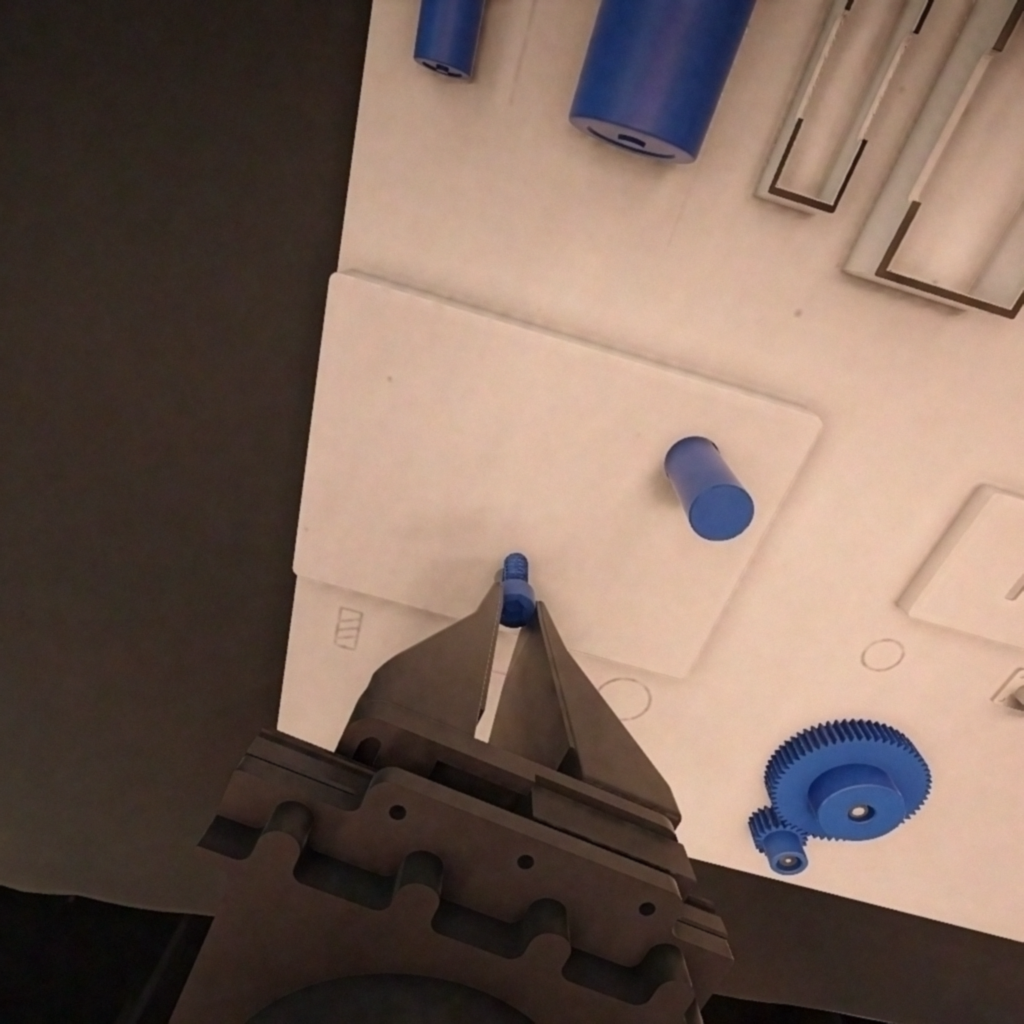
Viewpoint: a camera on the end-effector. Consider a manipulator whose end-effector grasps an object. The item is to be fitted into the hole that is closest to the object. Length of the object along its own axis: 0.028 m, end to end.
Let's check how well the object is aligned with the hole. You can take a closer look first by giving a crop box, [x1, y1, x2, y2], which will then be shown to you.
[440, 490, 570, 620]
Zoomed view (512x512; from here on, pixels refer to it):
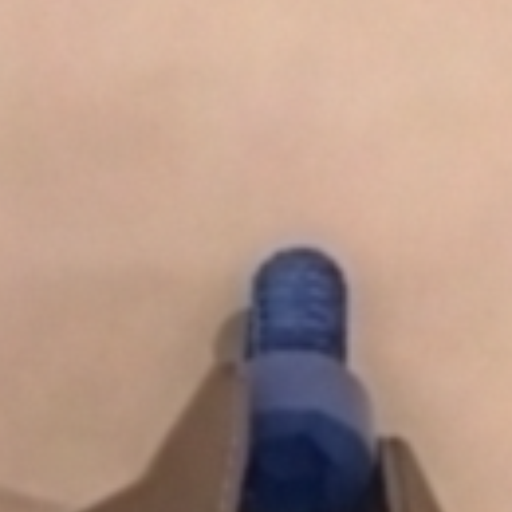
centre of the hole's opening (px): (265, 351)
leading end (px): (300, 289)
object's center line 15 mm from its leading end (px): (296, 382)
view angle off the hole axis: 33°
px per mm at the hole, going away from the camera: 9.5
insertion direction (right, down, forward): [0.07, -0.43, 0.90]
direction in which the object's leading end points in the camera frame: [0.03, -0.42, 0.90]
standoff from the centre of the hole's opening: 0.0021 m
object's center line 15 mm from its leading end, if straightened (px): (287, 384)
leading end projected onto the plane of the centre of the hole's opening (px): (301, 276)
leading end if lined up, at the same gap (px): (263, 364)
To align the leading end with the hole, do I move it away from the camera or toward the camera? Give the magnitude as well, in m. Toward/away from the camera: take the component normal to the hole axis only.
away, 0.0081 m
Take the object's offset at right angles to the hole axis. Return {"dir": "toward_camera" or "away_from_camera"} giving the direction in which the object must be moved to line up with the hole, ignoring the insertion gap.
{"dir": "away_from_camera"}
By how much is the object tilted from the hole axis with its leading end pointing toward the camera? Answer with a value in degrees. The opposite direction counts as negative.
-1
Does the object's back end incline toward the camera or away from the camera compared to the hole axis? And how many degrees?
toward, 1°
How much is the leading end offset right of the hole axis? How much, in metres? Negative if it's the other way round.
0.0023
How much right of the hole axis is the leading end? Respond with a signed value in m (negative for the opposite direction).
0.0023
